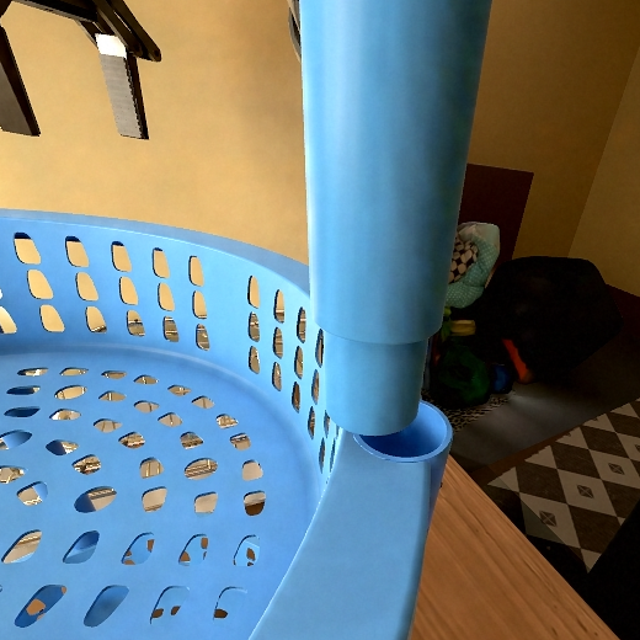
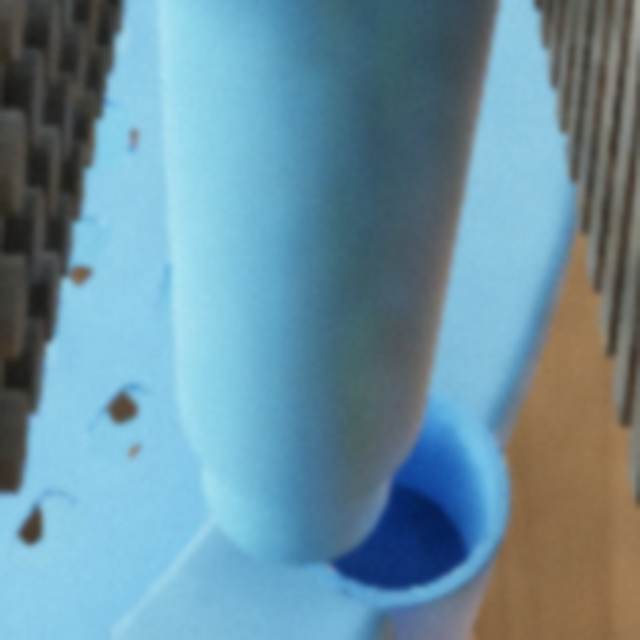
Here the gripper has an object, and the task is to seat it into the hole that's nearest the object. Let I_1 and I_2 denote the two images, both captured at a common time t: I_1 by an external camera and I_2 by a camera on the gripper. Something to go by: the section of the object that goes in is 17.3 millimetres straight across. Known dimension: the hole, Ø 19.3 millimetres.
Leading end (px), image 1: [372, 408]
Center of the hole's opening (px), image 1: [402, 424]
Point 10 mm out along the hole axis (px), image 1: [407, 387]
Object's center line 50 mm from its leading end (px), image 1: [392, 71]
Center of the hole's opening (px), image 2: [392, 486]
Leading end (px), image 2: [296, 475]
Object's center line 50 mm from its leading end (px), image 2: [314, 204]
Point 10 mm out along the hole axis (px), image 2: [398, 449]
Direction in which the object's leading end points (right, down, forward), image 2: [-0.03, 0.65, 0.76]
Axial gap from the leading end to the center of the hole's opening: 9.4 mm
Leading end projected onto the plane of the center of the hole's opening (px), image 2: [295, 509]
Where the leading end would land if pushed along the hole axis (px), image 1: [369, 445]

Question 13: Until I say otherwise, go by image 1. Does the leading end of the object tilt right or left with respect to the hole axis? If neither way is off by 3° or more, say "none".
none

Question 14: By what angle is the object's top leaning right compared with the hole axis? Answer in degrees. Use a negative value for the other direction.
-1

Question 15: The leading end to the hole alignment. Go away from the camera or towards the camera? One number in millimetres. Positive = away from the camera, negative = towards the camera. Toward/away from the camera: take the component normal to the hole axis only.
7.4

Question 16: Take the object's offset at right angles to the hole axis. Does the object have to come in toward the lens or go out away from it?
out

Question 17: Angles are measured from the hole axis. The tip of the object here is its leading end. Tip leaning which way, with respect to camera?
Toward the camera.

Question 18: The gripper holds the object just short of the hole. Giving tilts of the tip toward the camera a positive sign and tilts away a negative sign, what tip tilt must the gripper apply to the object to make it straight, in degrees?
-3°

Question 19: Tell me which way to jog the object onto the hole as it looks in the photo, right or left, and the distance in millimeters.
Right, 6.3 millimeters

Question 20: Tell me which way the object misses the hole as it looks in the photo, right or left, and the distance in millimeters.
Left, 6.3 millimeters
